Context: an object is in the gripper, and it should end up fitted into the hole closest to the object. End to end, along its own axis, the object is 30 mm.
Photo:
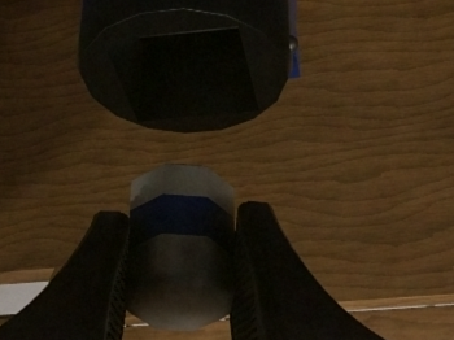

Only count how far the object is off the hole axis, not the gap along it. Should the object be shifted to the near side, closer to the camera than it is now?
Yes
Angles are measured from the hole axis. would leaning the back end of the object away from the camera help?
yes
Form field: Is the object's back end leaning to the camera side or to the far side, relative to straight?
The back end leans 8° to the camera side.
